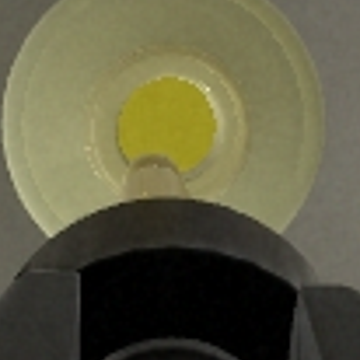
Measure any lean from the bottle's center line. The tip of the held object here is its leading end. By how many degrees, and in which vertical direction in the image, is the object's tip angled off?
9° up

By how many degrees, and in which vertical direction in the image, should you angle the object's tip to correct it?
9° down

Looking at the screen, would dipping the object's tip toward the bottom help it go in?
Yes

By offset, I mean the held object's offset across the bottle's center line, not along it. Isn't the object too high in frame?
No

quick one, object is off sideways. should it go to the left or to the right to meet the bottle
to the right
